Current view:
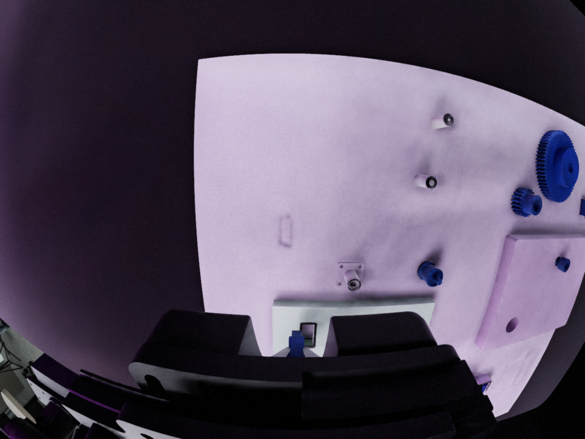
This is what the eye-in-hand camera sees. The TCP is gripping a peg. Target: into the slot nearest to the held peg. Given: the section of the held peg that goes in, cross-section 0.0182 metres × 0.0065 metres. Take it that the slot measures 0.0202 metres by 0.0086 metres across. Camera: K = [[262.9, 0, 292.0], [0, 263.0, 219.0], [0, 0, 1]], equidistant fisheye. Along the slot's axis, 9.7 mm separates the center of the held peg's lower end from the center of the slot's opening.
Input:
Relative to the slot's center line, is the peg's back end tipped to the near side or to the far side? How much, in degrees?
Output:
3° to the near side
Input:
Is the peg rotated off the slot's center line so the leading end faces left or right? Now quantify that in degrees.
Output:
0°
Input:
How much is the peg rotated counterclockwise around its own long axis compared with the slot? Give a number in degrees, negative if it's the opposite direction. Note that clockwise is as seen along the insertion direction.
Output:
2
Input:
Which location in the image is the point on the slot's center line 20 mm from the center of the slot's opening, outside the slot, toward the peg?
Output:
(308, 354)
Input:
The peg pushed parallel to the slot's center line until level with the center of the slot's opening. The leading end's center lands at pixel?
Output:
(297, 333)
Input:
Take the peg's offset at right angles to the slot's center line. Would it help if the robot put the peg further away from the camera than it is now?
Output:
Yes
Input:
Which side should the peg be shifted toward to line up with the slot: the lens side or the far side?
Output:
the far side
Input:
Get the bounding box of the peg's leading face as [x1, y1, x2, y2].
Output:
[291, 330, 302, 352]
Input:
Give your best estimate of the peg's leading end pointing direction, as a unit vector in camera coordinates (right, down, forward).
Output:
[0.03, -0.16, 0.99]
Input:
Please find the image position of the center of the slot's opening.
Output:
(307, 335)
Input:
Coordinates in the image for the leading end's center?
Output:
(297, 341)
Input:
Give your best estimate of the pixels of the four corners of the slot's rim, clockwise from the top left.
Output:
(302, 324), (314, 324), (313, 346), (301, 346)
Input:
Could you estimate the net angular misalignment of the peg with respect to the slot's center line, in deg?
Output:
3
